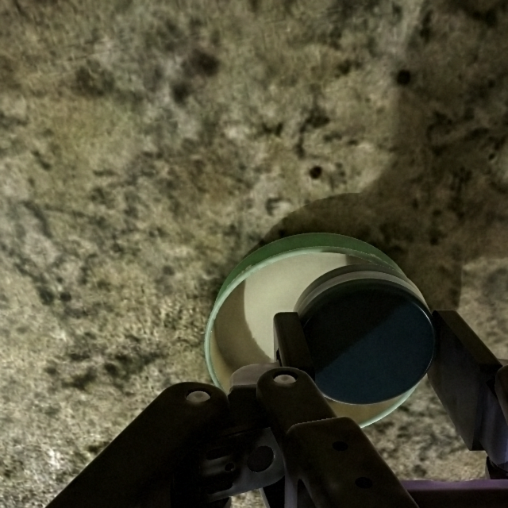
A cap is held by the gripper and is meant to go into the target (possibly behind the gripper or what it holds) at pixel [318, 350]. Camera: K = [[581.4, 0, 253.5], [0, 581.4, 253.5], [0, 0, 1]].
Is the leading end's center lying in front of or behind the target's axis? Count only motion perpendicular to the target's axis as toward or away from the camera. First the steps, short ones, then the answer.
Leading end at (358, 323), target at (318, 350)
Gap along the axis ≈ 8.6 mm
Pushed straight in, it lands at (354, 308)
Its miss has a component of 34.7 px toward the viewer
Scale that way ≈ 2.66 px/mm
Offset = 34.7 / 2.66 = 13.0 mm
Answer: In front
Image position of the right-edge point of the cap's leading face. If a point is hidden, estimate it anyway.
(426, 310)
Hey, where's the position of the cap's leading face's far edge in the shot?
(368, 377)
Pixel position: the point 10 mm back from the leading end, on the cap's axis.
(363, 342)
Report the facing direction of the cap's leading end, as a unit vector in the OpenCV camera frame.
[0.01, -0.43, 0.90]
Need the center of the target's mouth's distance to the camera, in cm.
19.0 cm
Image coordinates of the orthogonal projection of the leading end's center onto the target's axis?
(320, 367)
